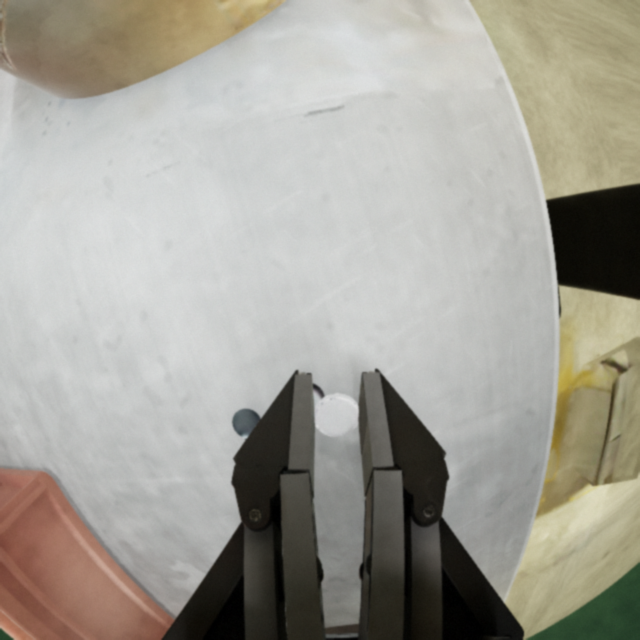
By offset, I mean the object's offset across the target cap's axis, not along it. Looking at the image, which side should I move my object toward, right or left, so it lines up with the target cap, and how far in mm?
Left, 13 mm
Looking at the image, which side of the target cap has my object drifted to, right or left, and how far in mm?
Right, 13 mm
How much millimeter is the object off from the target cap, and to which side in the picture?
13 mm to the right
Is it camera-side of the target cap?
Yes.
